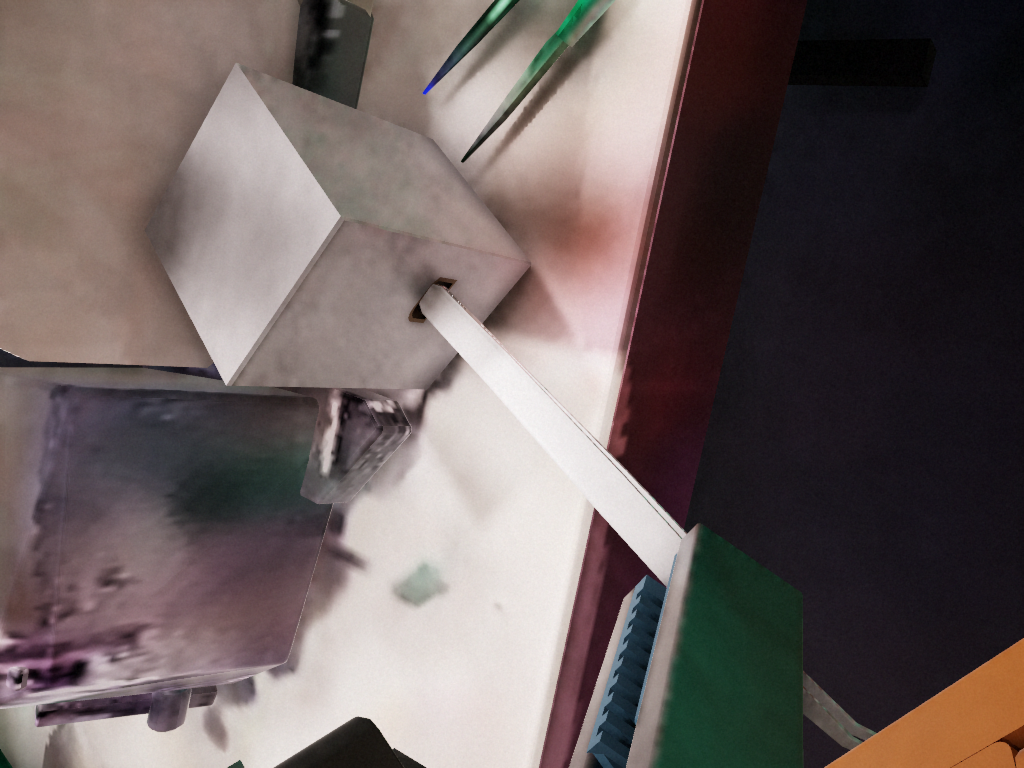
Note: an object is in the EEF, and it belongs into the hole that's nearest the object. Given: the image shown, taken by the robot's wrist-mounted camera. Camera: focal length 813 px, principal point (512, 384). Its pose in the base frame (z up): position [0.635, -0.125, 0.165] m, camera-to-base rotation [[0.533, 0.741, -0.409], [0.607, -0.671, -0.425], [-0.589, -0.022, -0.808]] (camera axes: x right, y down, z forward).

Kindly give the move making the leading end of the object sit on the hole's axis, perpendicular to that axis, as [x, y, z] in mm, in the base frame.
[0.0, -2.2, -3.1]

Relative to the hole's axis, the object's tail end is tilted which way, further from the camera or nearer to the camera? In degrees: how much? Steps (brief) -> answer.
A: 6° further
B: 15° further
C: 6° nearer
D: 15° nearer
If it were straight, the object would be seen about 57° from end-on
It's seen about 63° from end-on
Its tail end leans 63 - 57 = 6° further from the camera, so its leading end points nearer to the camera
So: A

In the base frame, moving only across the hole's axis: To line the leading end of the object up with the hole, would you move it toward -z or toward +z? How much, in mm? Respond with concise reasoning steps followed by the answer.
Move to the right ≈ -0.4 mm, along [0.00, 0.87, -0.49]
Move further from the camera ≈ 3.7 mm, along [0.00, -0.49, -0.87]
z: -0.4 × -0.49 + 3.7 × -0.87 = -3.0 mm
So: 3.0 mm -z

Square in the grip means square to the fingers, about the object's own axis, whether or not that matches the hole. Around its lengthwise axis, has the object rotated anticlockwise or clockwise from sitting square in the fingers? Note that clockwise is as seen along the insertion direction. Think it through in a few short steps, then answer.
Across its leading end, its midline runs from (419, 306) to (436, 281)
Square in the fingers, that would run from (420, 306) to (434, 281)
So it's rolled about 11° clockwise
So: clockwise

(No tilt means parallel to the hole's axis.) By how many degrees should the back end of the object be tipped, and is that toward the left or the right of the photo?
8°, toward the left.

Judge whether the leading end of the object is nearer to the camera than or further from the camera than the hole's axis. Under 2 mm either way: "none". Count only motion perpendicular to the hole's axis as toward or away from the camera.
nearer

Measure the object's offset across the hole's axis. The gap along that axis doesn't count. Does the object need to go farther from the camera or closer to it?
Farther from the camera, by 3.7 mm.

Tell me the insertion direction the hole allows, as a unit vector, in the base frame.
[-1.00, 0.00, 0.00]

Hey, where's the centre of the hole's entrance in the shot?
(430, 300)

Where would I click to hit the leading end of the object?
(427, 294)

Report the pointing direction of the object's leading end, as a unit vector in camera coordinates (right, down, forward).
[-0.65, -0.69, 0.31]

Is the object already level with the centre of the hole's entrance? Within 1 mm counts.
yes

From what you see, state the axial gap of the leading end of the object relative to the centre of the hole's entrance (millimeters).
0.5

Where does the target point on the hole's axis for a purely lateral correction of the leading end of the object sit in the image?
(431, 302)

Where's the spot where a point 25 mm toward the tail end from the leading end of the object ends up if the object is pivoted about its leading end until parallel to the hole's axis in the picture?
(484, 374)

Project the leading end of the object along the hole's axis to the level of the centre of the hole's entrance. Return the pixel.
(426, 292)
